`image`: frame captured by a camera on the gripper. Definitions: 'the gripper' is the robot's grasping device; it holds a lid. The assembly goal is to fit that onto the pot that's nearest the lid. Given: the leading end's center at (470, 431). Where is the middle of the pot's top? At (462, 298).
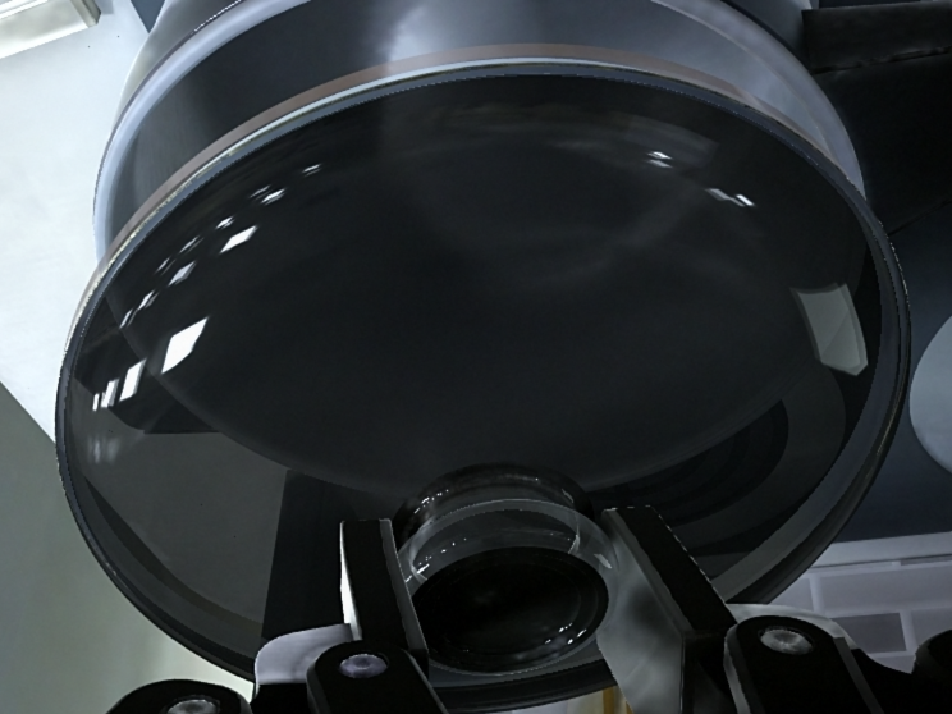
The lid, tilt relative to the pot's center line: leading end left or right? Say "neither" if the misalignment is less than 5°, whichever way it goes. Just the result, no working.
Left
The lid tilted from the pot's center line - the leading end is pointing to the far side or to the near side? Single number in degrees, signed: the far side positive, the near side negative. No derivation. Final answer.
9
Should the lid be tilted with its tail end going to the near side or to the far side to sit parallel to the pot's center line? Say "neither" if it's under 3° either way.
Far side
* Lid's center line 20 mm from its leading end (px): (489, 528)
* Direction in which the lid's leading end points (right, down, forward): [-0.04, -0.72, 0.69]
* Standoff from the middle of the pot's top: 28.4 mm
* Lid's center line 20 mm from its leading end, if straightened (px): (465, 541)
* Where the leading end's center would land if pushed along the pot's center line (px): (475, 294)
